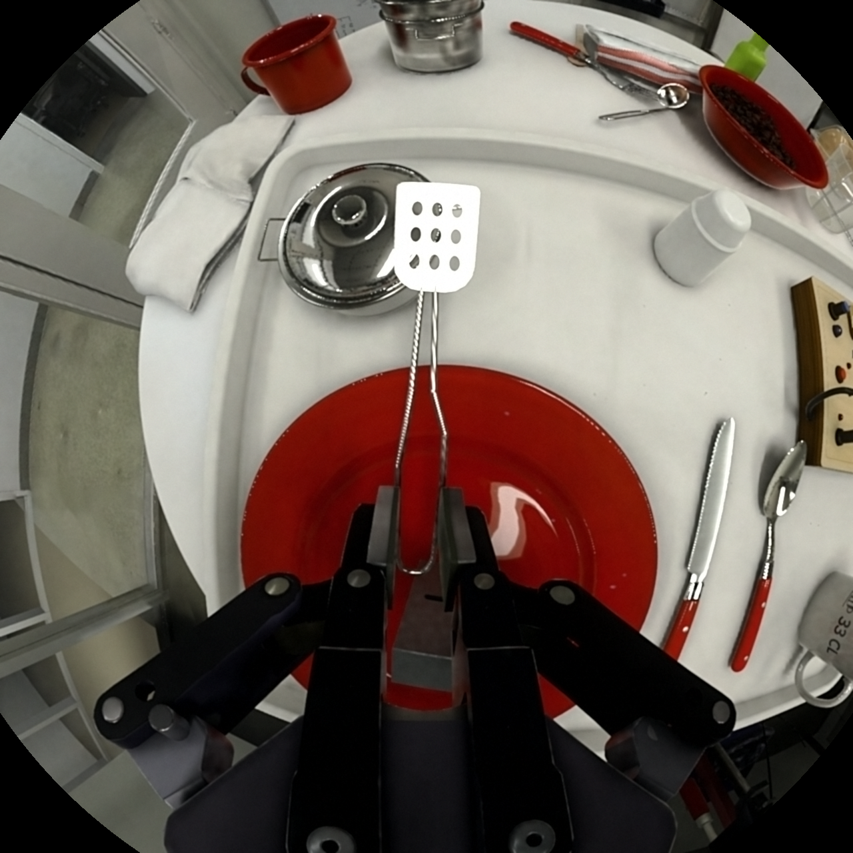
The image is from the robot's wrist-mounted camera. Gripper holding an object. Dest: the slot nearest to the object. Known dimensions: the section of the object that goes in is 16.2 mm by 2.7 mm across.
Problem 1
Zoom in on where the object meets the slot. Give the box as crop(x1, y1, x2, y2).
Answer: crop(280, 380, 590, 690)
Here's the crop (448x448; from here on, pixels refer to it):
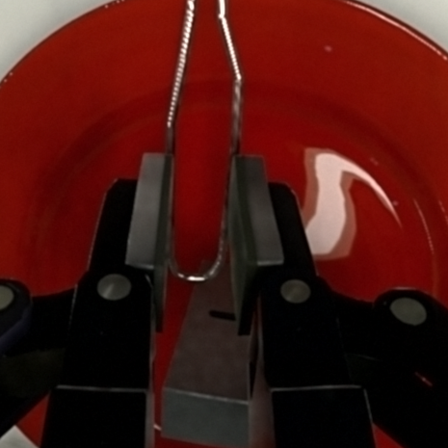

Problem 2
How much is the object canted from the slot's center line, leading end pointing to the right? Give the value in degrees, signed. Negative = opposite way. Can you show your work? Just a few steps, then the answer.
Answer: Leading end at (193, 280)
50 mm back along its center line: (206, 106)
If it were straight, that would be at (207, 108)
The difference has a component of 1.3 px to the left
At about 4.43 px/mm, that's 1.3 / 4.43 = 0.3 mm
Its rear end leans asin(0.3 / 50) = 0° that way
Answer: 0

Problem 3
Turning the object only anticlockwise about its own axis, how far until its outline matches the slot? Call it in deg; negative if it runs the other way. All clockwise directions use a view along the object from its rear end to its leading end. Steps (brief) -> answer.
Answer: Across its leading end, its midline runs from (175, 279) to (211, 281)
Matched to the slot, that would run from (176, 277) to (211, 283)
So it's rolled about 10° anticlockwise
Answer: -10

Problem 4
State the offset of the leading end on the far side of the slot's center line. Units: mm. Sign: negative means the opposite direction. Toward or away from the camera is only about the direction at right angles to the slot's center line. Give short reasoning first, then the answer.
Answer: Leading end at (193, 280), slot at (235, 317)
Gap along the axis ≈ 23.1 mm
Pushed straight in, it lands at (189, 338)
Its miss has a component of 25.6 px nearer to the camera
Scale that way ≈ 2.27 px/mm
Offset = 25.6 / 2.27 = 11.3 mm
Answer: -11.3

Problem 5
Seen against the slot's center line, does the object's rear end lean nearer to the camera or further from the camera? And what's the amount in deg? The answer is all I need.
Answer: 1 degree further

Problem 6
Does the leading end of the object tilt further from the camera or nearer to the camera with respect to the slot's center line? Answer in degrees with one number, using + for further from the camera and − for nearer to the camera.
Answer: -1

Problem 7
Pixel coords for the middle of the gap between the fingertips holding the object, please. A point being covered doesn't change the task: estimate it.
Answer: (200, 183)

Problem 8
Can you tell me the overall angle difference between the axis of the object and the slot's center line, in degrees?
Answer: 1
